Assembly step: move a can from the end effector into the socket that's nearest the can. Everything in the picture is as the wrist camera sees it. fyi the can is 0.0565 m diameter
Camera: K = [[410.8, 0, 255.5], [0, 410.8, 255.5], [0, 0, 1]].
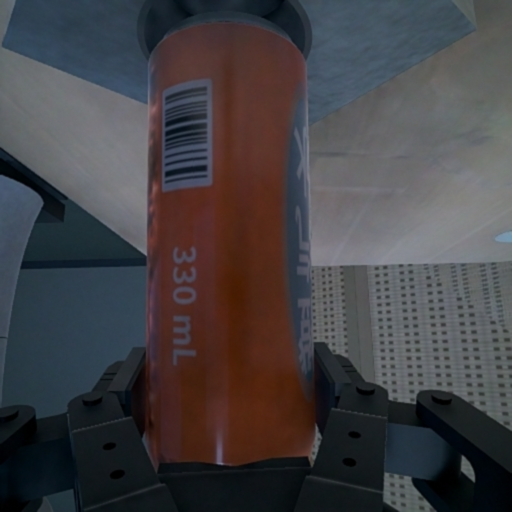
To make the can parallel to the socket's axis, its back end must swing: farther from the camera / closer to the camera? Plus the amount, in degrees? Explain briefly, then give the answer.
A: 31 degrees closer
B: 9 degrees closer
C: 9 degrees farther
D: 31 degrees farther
If it were straight, the can would be seen about 50° from end-on
It's seen about 59° from end-on
Its back end leans 59 - 50 = 9° farther from the camera, so its leading end points closer to the camera
Answer: B
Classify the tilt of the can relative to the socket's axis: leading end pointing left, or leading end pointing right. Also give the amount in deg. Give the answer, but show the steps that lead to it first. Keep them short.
Leading end at (228, 54)
50 mm back along its center line: (229, 188)
If it were straight, that would be at (227, 181)
The difference has a component of 2.2 px right
At about 2.89 px/mm, that's 2.2 / 2.89 = 0.8 mm
Its back end leans asin(0.8 / 50) = 1° that way, so its leading end points left
Answer: 1 degree left
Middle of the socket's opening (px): (225, 46)
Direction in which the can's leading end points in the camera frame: [-0.01, -1.00, 0.08]
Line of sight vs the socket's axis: 49 degrees
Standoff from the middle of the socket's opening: 4.0 mm
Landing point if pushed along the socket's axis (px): (228, 45)
